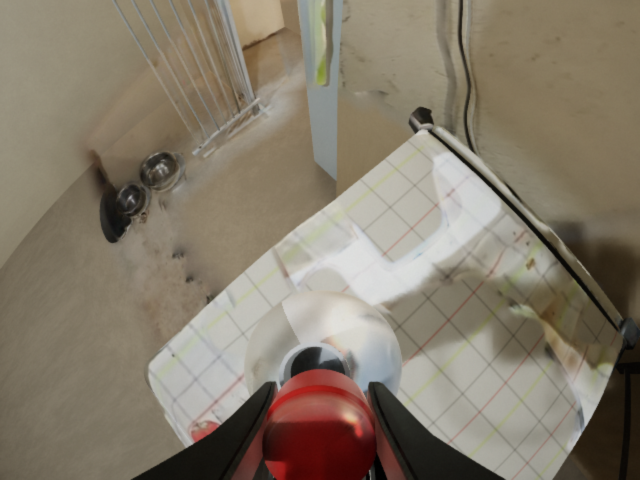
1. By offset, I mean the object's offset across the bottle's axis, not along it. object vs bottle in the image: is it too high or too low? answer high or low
low
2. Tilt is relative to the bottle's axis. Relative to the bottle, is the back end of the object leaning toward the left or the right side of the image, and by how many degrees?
Toward the right side, 3.3 degrees
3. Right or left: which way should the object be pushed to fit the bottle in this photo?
It should be pushed to the left.
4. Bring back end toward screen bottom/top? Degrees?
Toward screen top, 7.3°
